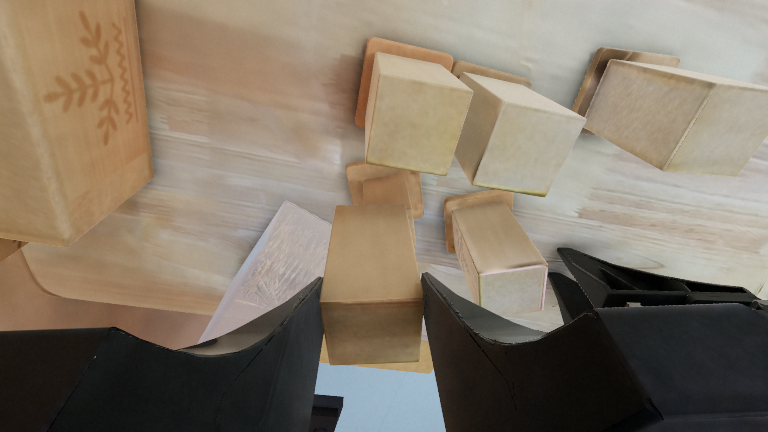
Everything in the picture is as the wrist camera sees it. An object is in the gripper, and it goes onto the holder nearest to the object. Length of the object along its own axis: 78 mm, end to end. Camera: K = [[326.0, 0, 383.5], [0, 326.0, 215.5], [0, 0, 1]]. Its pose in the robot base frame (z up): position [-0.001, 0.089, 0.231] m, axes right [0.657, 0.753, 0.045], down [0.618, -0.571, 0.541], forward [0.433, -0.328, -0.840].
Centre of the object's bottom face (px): (371, 233)
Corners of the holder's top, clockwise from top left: (362, 216), (412, 208), (416, 247), (370, 254)
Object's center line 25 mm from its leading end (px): (372, 258)
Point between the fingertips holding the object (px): (372, 271)
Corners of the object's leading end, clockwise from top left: (335, 205), (405, 203), (403, 258), (340, 260)
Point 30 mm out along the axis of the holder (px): (393, 263)
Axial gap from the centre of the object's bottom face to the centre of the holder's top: 3 mm
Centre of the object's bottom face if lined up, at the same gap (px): (390, 235)
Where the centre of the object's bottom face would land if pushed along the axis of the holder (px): (371, 230)
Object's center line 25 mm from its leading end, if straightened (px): (372, 258)
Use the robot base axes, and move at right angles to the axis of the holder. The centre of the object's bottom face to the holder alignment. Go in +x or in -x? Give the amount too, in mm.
10 mm +x
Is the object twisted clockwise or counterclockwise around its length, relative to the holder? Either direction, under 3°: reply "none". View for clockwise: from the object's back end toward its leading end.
Clockwise
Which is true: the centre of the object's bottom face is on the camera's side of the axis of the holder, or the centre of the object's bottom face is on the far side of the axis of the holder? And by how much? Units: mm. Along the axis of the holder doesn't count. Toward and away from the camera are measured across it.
3 mm to the camera's side
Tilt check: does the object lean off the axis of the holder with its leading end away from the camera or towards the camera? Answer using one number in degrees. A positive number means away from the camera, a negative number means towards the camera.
+1
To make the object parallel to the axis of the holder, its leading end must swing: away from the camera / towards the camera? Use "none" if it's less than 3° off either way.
none
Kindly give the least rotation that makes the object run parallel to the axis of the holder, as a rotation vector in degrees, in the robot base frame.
[1, 1, 0]
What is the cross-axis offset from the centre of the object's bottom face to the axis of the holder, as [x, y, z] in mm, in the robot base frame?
[9.7, 7.9, 0.0]
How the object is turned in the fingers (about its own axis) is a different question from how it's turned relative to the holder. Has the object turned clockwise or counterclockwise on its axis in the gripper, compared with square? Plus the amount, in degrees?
1° clockwise
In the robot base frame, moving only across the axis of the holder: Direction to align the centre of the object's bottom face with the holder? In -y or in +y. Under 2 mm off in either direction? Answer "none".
+y
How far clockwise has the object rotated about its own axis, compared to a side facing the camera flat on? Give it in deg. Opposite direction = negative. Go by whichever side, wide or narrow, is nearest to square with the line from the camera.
-1
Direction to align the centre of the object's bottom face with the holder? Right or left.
Right
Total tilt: 1°
